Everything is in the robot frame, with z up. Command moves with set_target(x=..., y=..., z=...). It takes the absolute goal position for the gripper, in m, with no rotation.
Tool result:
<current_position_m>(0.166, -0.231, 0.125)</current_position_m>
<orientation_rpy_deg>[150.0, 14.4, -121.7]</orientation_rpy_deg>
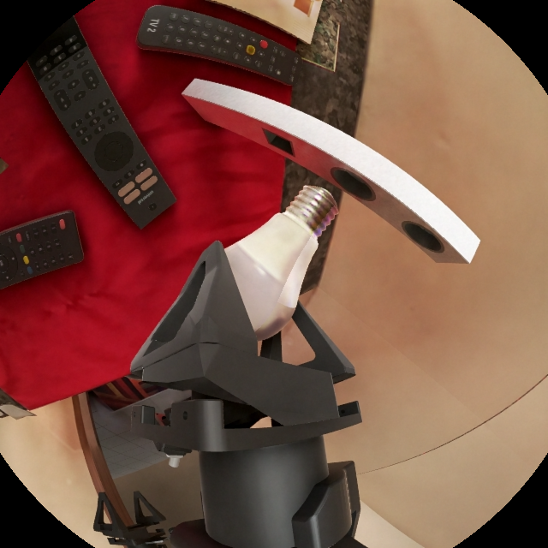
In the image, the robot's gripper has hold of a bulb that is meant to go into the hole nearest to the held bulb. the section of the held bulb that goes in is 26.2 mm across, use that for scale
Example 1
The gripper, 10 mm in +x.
set_target(x=0.176, y=-0.231, z=0.125)
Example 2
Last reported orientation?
[150.0, 14.4, -121.7]
